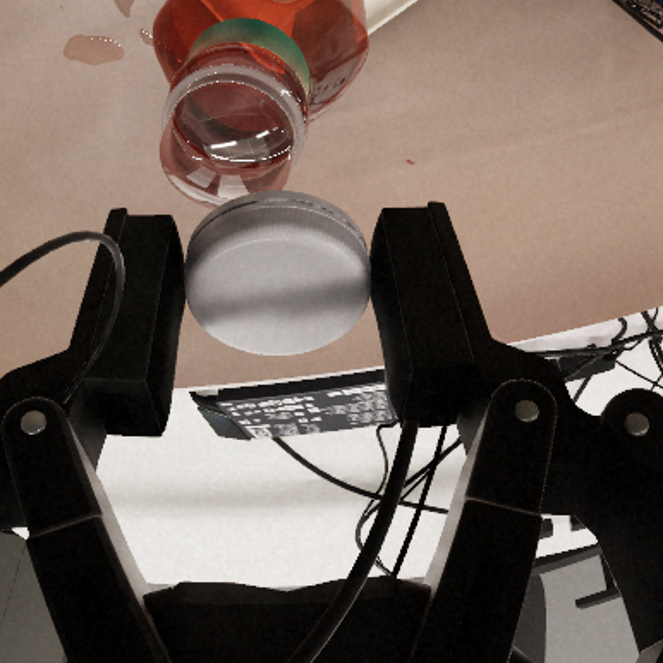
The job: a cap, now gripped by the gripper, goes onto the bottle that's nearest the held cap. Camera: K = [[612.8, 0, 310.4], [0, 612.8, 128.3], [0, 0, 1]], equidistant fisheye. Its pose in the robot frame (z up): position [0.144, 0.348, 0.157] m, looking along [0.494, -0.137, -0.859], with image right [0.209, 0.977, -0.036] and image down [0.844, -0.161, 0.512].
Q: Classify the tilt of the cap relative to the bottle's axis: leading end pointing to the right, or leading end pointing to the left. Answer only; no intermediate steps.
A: left
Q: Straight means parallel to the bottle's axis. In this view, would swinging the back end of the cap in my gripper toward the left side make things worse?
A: No
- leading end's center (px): [277, 263]
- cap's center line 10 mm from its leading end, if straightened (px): [273, 295]
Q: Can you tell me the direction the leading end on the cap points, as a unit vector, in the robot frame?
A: [-0.01, -0.09, -1.00]
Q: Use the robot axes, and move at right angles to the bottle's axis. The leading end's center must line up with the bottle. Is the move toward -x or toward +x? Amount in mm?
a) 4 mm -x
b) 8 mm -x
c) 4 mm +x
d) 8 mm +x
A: b
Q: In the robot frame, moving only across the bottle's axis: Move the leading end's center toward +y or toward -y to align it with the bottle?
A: -y
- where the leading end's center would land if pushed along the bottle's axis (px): [287, 175]
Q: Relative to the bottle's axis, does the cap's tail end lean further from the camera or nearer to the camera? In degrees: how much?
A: nearer, 2°
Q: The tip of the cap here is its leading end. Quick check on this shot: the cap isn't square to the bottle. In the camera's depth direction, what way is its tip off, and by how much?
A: Away from the camera, 2°
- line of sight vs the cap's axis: 43°
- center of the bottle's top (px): [224, 160]
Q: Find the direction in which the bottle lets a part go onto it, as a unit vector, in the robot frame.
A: [0.00, 0.00, -1.00]
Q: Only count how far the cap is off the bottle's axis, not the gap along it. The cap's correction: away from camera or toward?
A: Toward the camera.
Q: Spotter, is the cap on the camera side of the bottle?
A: No
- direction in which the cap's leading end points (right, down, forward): [-0.06, -0.50, 0.86]
